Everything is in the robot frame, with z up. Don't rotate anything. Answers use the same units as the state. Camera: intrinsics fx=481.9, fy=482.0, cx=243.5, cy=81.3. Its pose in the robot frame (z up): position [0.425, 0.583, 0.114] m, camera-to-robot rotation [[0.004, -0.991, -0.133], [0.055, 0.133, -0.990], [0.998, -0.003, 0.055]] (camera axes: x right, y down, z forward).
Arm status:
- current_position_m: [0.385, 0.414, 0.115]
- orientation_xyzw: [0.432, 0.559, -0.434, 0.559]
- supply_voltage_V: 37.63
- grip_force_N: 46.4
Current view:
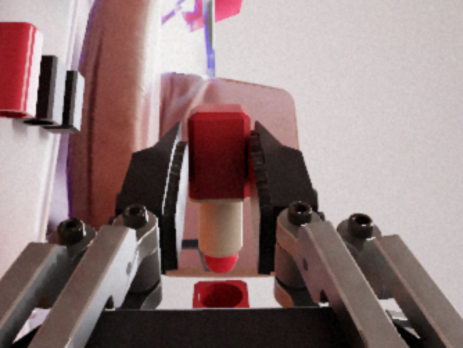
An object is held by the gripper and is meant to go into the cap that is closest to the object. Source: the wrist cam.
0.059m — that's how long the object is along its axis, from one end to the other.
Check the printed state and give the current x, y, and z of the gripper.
[0.385, 0.414, 0.115]
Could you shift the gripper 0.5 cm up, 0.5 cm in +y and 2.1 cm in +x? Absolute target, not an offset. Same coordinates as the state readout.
[0.406, 0.419, 0.120]
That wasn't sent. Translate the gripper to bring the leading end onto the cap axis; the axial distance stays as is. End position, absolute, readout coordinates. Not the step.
[0.385, 0.410, 0.115]
